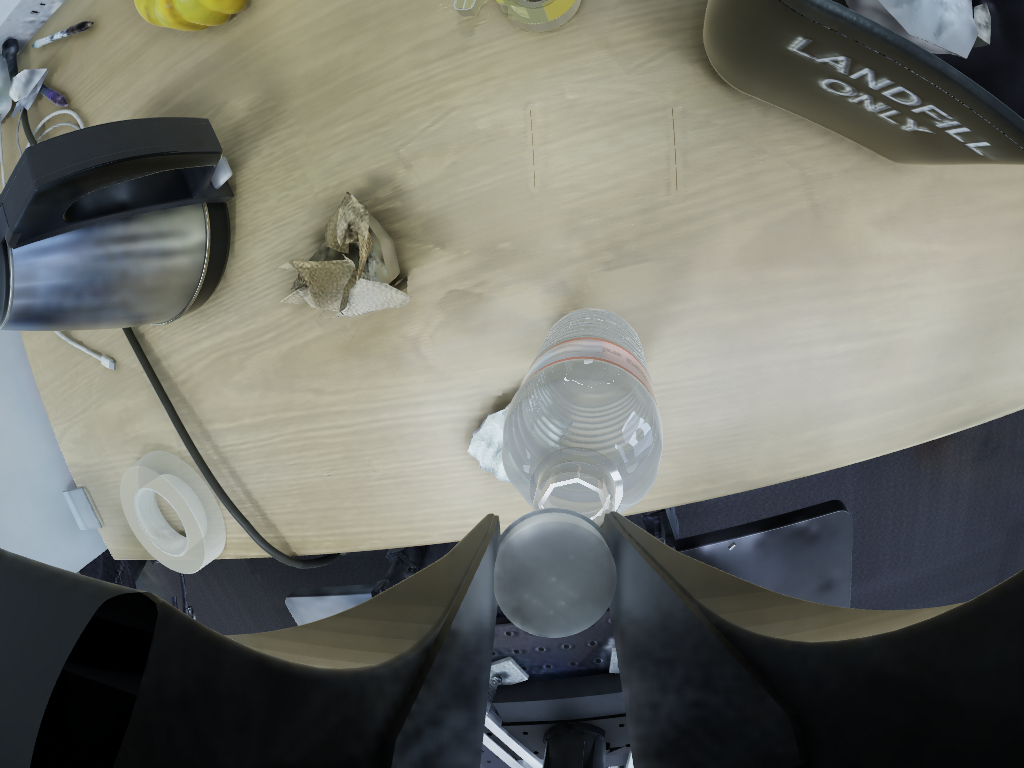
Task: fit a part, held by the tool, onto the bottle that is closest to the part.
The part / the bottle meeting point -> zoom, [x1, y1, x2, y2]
[340, 340, 660, 660]
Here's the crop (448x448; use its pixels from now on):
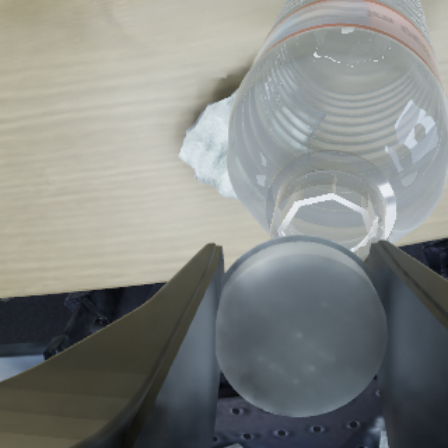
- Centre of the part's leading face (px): [298, 318]
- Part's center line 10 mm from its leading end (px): [300, 336]
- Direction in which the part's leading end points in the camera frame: [0.03, 0.07, 1.00]
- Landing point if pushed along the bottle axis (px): [317, 205]
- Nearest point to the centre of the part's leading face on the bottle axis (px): [310, 353]

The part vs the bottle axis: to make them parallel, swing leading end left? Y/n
No

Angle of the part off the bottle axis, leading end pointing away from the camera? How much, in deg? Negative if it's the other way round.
23

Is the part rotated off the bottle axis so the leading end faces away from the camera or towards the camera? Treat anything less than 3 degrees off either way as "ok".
Away

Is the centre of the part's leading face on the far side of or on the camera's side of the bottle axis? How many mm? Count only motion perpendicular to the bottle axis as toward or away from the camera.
Camera's side, 7.4 mm

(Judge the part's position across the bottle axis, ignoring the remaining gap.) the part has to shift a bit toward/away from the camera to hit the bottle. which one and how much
away, 7.4 mm
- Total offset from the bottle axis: 7.9 mm
